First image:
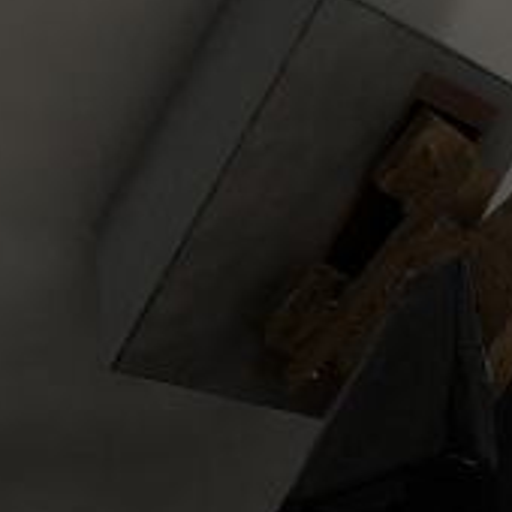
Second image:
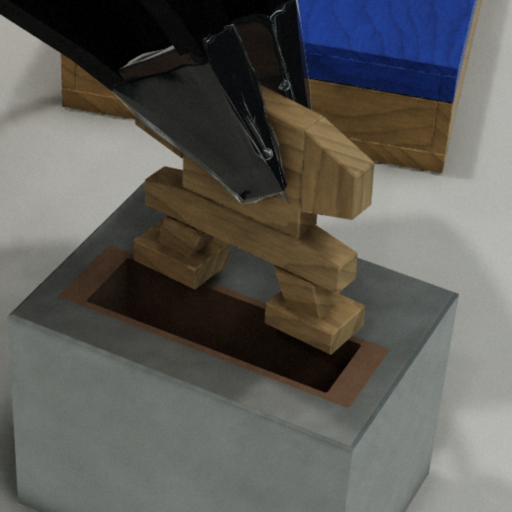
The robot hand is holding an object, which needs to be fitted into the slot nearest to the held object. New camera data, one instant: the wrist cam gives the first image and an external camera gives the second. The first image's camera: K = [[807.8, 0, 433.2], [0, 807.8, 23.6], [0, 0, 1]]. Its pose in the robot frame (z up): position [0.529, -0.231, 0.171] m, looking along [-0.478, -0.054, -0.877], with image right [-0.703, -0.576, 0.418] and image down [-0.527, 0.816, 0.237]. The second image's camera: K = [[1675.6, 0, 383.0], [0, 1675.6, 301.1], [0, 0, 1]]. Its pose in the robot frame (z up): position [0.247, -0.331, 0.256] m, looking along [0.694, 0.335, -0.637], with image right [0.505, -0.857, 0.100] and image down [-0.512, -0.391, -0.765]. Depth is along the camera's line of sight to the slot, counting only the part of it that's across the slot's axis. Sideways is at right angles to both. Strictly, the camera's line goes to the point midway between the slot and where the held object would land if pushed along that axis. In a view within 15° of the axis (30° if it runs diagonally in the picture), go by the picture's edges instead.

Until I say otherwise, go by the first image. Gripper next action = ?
Swing the object's back end 2 degrees right, pivoting on its leading end. Turn it 9 degrees counterclockwise, as seen from its back end. Move the object 6 mm away from the camera. Then slide it straight in.

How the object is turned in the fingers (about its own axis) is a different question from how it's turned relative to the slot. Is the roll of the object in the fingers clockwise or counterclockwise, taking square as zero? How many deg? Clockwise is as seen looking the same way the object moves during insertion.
Counterclockwise, 1 degree
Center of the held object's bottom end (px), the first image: (361, 228)
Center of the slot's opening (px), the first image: (379, 237)
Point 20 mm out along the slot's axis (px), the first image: (425, 298)
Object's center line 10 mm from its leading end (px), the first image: (380, 259)
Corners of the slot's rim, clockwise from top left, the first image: (415, 97), (480, 130), (344, 371), (272, 351)
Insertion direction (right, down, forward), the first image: [-0.42, -0.24, 0.88]
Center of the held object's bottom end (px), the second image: (246, 292)
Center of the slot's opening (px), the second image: (223, 322)
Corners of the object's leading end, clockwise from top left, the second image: (132, 261), (169, 234), (364, 325), (330, 356)
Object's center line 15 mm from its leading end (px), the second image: (248, 228)
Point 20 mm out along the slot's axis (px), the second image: (227, 238)
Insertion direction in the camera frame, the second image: [-0.10, 0.76, 0.64]
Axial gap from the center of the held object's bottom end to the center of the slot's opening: 3 mm
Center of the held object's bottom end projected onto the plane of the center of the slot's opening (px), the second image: (245, 306)
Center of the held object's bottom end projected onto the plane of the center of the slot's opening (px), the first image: (354, 219)
